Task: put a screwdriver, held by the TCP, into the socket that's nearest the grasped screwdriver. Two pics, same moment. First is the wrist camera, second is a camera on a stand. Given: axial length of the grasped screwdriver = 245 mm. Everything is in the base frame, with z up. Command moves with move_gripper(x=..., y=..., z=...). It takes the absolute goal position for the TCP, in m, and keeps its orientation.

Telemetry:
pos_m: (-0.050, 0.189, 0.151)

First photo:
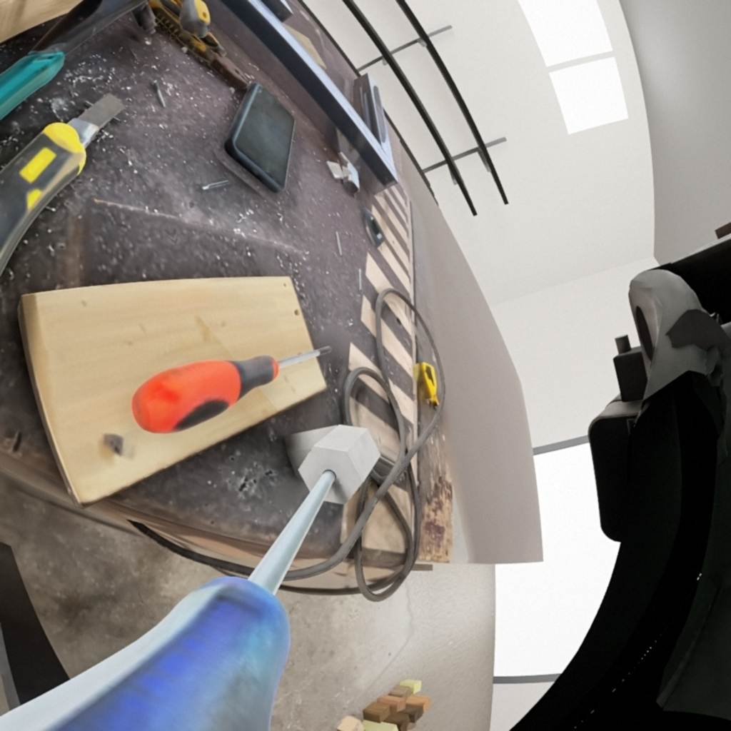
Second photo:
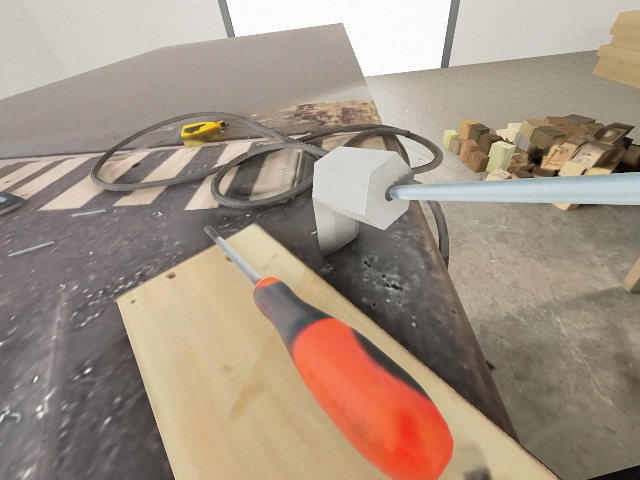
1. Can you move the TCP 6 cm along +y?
move_gripper(x=-0.050, y=0.249, z=0.151)
